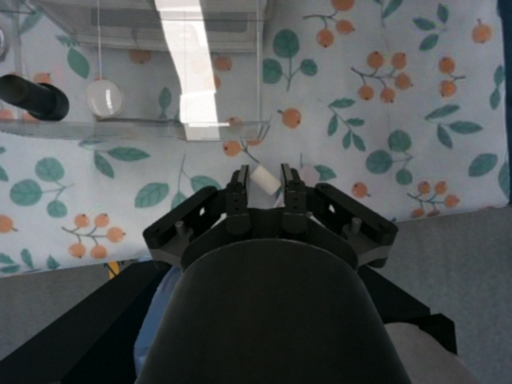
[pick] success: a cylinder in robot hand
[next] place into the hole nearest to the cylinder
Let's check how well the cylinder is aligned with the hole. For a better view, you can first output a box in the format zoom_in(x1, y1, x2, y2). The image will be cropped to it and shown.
zoom_in(210, 130, 310, 230)
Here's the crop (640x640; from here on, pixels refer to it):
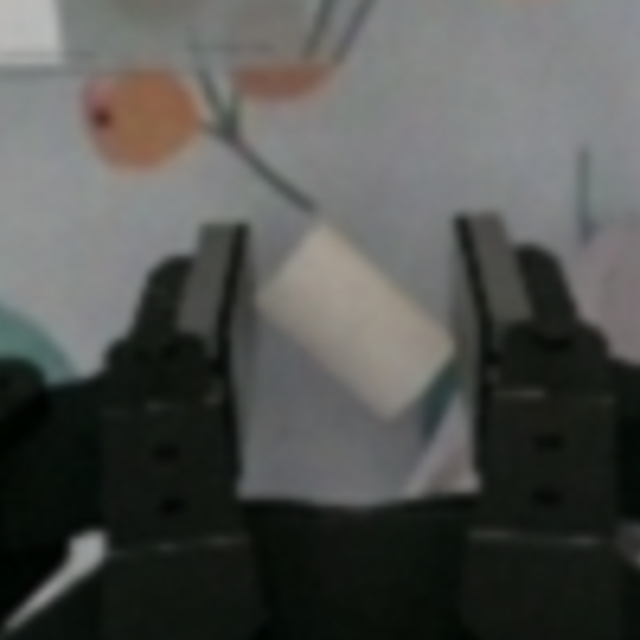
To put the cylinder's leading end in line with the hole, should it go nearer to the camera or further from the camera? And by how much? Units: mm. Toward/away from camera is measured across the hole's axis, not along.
Hard to tell from this view: somewhere between 11.0 mm nearer and 8.0 mm further. I'd look again from closer, or from another side.
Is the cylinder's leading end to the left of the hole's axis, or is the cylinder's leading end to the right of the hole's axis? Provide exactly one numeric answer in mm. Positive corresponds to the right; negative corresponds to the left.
4.0
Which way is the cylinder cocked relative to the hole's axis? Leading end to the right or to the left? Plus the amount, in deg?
Right, 3 degrees
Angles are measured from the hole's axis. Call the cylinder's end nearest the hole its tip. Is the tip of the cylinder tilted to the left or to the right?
The tip is tilted to the right.
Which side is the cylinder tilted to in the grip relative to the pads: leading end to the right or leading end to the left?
Right
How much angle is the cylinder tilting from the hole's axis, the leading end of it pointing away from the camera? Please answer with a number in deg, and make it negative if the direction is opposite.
1
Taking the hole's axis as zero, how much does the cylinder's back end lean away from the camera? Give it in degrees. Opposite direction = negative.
-1
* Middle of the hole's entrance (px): (462, 459)
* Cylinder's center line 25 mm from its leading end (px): (296, 269)
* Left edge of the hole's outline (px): (419, 502)
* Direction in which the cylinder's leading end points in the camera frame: [0.75, 0.66, 0.10]
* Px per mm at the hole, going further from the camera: 1.4
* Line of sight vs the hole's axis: 78 degrees
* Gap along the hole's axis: 11.6 mm
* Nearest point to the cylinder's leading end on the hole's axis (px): (406, 403)
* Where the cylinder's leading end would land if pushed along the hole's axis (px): (476, 435)
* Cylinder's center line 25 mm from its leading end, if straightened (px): (303, 261)
